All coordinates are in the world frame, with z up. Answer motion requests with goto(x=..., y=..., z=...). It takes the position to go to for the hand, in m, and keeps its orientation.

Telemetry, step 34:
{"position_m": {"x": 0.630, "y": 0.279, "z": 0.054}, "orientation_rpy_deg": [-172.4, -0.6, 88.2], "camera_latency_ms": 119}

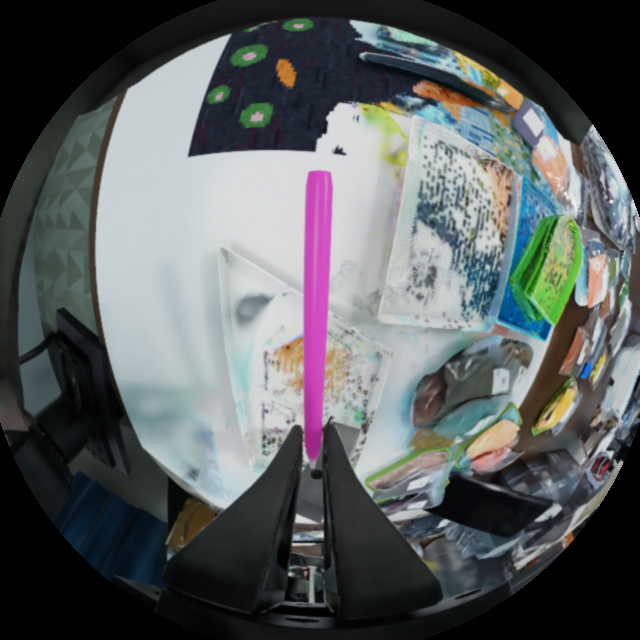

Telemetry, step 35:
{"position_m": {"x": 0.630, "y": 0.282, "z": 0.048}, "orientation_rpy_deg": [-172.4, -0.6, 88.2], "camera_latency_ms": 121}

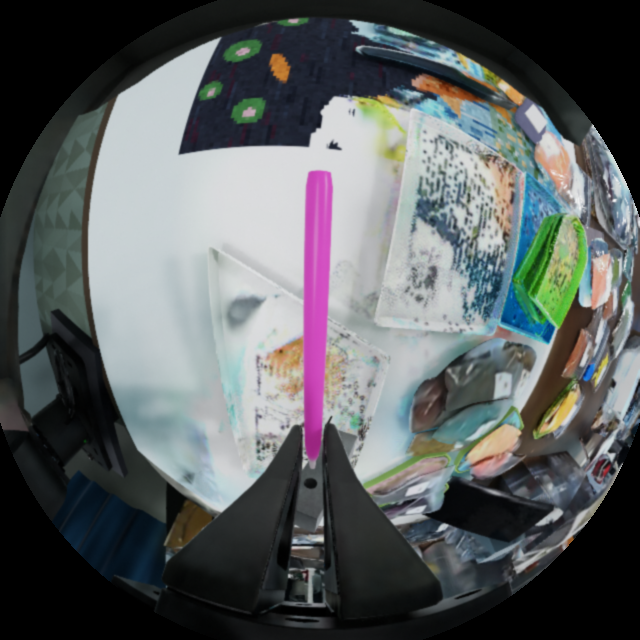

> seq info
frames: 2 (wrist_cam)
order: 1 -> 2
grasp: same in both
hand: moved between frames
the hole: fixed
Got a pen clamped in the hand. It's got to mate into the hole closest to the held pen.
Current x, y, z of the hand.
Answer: {"x": 0.630, "y": 0.282, "z": 0.048}

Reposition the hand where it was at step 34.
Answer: goto(x=0.630, y=0.279, z=0.054)
